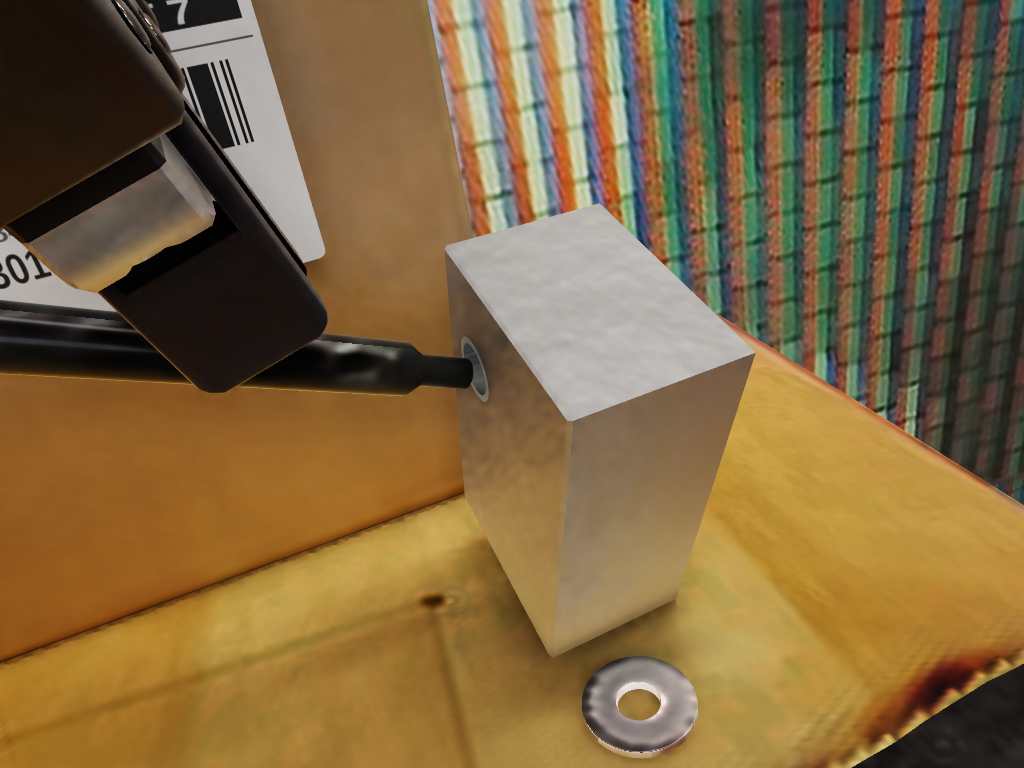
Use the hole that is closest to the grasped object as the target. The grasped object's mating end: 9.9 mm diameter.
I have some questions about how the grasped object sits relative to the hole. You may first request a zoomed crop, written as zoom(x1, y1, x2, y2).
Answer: zoom(300, 340, 510, 550)
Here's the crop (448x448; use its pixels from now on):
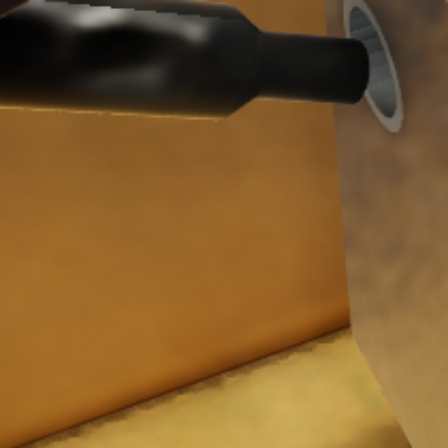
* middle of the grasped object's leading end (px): (352,71)
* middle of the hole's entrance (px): (372,62)
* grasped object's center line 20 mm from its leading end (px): (146,55)
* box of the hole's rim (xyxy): [348, 6, 396, 118]
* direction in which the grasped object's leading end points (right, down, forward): [0.82, 0.06, 0.58]
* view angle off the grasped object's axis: 58.6 degrees
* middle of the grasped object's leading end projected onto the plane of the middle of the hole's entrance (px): (372,65)
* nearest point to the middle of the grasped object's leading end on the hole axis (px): (351,69)

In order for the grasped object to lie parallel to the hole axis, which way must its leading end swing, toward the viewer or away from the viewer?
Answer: toward

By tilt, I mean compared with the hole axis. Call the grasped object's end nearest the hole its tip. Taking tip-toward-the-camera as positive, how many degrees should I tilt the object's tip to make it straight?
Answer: 19.2 degrees

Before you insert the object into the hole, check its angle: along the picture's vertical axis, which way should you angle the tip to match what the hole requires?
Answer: Up

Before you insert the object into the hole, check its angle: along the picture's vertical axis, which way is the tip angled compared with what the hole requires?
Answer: Down
